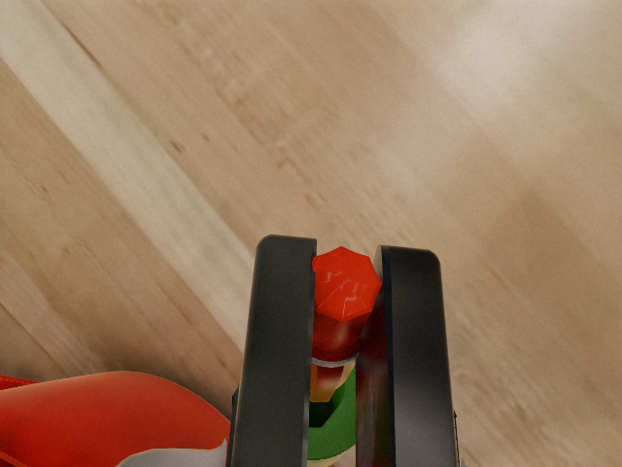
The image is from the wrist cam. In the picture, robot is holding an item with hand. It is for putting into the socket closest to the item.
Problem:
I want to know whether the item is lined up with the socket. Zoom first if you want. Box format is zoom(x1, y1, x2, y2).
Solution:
zoom(230, 247, 450, 467)
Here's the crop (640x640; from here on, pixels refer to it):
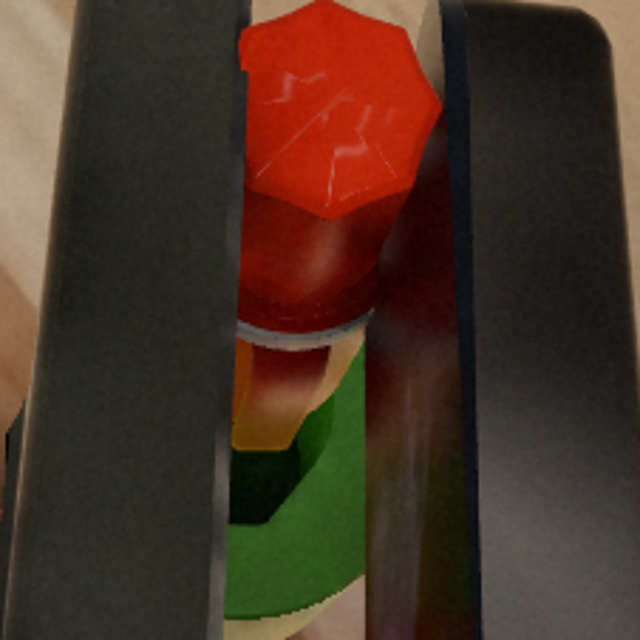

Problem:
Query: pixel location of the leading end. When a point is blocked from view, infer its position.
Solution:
[259, 344]

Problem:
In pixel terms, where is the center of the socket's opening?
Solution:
[238, 416]

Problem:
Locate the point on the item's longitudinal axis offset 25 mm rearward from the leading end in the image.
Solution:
[284, 263]

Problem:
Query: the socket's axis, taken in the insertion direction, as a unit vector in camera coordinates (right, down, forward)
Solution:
[-0.05, 0.35, 0.93]

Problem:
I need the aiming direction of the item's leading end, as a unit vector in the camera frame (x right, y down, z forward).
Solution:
[-0.04, 0.33, 0.94]

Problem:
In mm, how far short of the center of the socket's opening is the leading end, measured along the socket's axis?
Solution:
Hard to tell from nearly end-on: probably 12 to 29 mm. A look from the side would settle it.

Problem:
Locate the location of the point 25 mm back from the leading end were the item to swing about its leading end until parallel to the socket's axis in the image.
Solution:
[288, 248]

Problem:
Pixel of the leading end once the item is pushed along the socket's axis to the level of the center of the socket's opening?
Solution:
[237, 413]

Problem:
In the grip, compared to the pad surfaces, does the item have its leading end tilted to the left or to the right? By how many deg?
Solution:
2.2° right

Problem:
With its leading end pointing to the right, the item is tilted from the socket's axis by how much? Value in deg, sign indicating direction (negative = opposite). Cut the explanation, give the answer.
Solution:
0.5

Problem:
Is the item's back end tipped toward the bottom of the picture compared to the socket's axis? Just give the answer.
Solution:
yes

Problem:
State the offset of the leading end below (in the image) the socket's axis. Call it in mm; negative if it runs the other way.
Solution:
0
